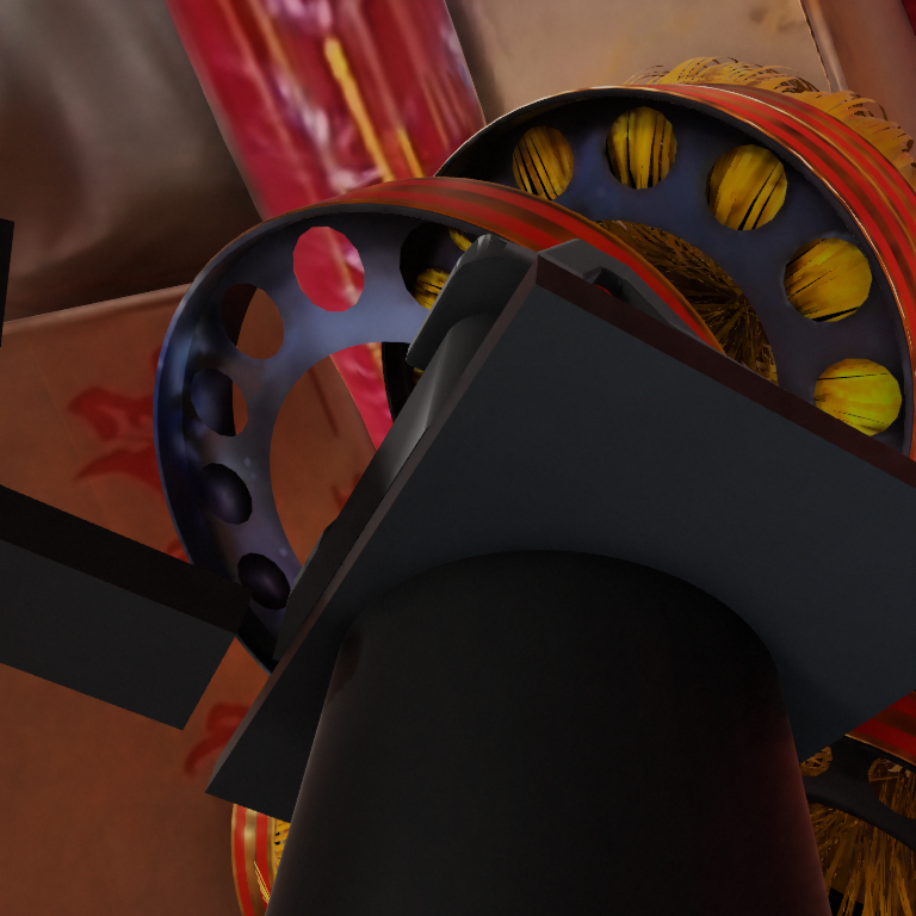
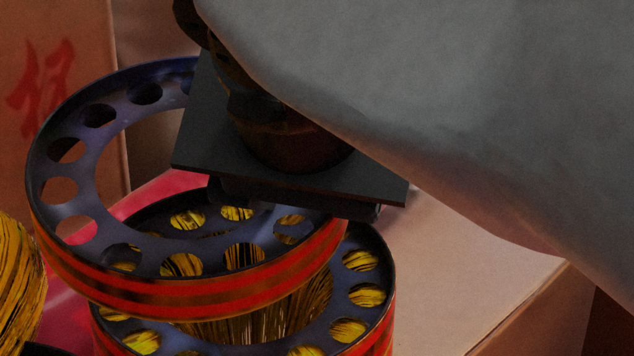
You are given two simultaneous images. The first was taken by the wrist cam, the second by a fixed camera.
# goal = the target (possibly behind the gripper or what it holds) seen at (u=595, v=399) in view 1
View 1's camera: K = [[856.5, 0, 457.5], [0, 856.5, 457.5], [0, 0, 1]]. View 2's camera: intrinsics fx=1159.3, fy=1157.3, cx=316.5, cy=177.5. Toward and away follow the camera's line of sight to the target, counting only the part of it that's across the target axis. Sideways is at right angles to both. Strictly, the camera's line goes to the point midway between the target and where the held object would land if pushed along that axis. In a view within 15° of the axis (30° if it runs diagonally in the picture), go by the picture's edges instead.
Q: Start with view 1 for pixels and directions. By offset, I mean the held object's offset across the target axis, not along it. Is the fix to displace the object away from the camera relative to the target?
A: No
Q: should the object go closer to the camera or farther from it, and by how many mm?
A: closer to the camera, 28.3 mm
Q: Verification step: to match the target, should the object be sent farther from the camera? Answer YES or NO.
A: NO
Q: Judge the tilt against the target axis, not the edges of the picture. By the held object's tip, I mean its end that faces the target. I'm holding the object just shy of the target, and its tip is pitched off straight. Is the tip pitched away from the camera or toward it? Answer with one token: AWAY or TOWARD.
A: AWAY
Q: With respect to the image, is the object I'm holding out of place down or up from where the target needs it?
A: down
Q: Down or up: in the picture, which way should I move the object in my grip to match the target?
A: up
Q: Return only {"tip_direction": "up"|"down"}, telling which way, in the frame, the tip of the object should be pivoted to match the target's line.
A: {"tip_direction": "down"}
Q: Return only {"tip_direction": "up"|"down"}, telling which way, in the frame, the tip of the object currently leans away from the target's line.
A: {"tip_direction": "up"}
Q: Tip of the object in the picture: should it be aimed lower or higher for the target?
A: lower
